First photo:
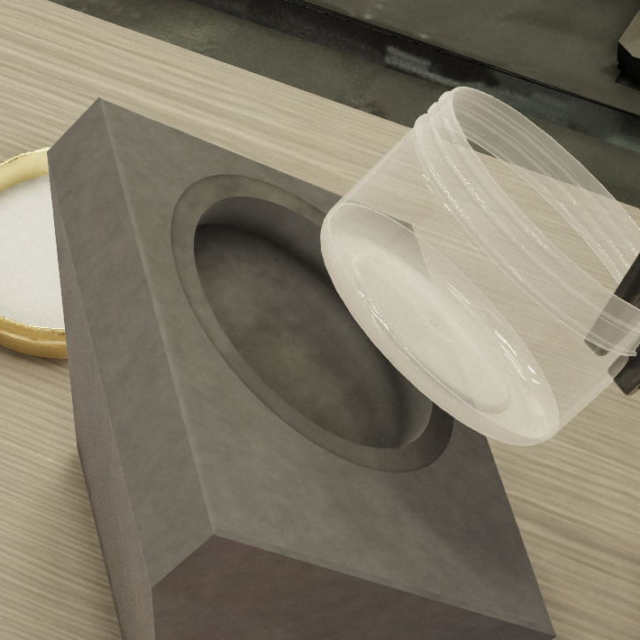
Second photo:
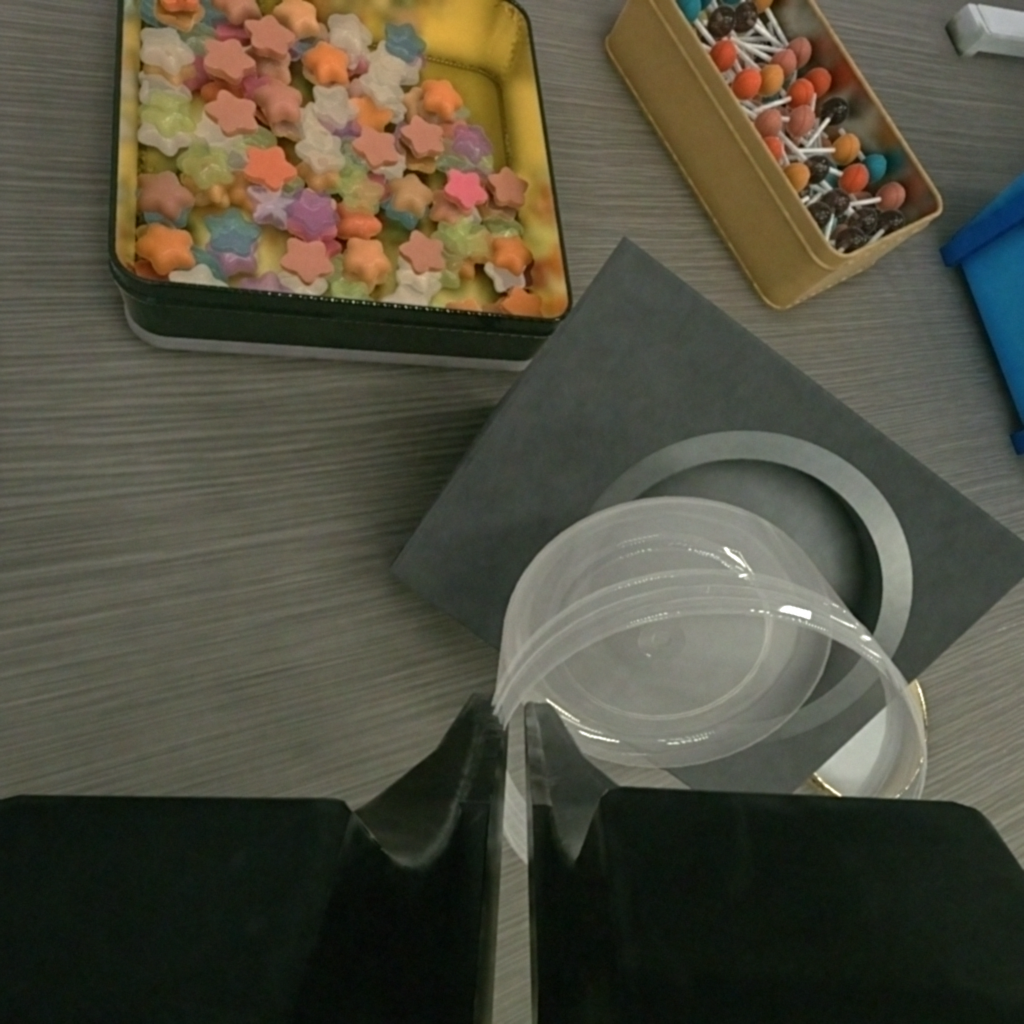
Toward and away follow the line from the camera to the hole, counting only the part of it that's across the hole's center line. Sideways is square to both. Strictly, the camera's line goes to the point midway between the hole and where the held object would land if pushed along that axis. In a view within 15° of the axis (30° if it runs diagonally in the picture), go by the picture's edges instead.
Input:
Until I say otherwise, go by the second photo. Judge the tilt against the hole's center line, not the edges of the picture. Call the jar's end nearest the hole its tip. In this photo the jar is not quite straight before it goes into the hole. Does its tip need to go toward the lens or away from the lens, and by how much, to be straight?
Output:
Away from the lens, 11°
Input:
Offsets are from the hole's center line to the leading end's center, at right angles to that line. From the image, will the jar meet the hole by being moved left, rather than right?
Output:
No
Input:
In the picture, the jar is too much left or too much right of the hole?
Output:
Too much left
